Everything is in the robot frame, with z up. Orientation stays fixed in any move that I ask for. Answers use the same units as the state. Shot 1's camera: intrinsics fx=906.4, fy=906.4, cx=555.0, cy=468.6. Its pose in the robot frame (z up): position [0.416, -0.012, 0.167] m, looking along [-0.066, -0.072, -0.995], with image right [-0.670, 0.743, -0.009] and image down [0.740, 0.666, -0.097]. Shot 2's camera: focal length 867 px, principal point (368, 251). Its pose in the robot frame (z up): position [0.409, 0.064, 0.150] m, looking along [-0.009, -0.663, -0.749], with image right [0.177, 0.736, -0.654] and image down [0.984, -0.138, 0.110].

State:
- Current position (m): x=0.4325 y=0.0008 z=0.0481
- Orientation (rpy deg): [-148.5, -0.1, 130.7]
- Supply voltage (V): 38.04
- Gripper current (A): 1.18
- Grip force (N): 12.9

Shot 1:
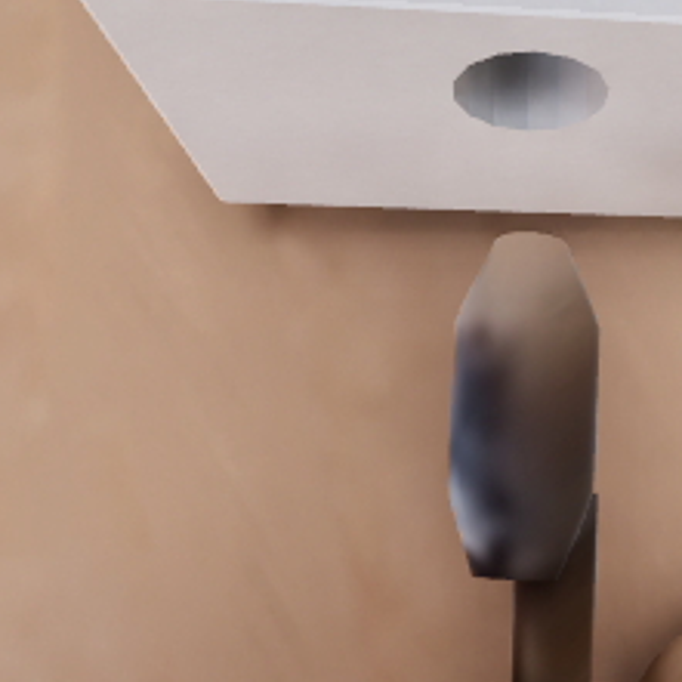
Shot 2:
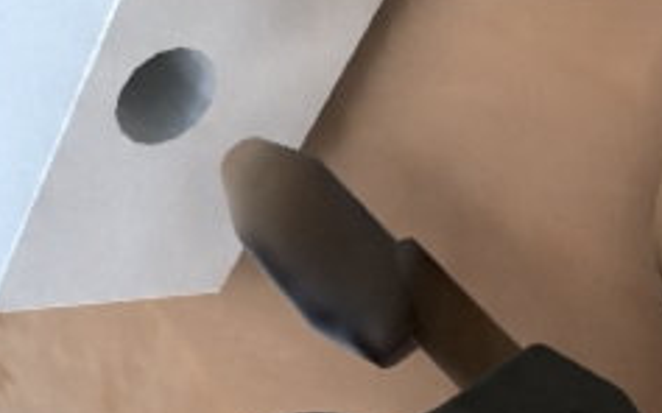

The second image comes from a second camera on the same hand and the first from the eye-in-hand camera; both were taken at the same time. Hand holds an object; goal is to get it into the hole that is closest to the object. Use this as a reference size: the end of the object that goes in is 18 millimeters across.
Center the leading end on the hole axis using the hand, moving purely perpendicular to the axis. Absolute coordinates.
x=0.4324 y=0.0009 z=0.0518
